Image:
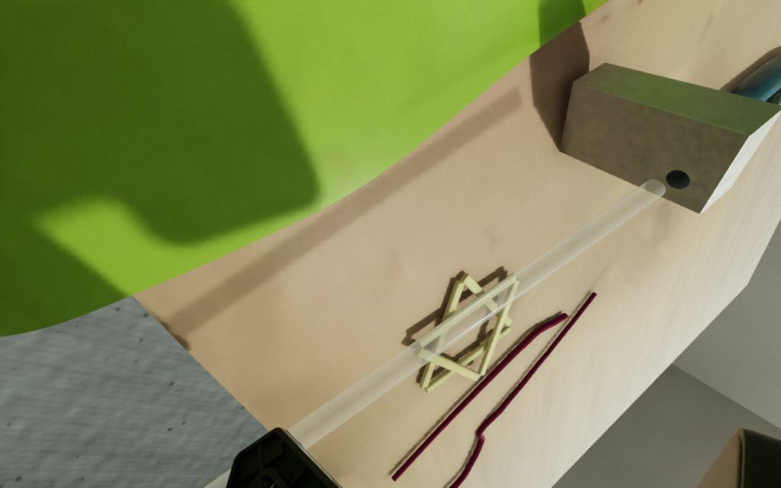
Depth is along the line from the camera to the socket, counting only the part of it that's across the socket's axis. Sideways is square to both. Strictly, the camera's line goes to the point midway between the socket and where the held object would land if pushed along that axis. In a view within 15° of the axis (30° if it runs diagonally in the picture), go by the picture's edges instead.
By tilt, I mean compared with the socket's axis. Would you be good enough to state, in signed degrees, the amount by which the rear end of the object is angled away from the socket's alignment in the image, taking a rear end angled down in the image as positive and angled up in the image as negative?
-3°
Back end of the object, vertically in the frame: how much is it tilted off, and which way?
3°, up
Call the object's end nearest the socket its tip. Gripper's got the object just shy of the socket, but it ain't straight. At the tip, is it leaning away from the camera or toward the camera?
Toward
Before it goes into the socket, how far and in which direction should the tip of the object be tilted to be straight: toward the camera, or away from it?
3° away from the camera
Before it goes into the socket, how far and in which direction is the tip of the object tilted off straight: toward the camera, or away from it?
3° toward the camera
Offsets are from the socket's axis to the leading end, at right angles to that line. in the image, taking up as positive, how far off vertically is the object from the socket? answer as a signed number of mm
+2.8 mm
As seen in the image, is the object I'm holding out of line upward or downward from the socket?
upward
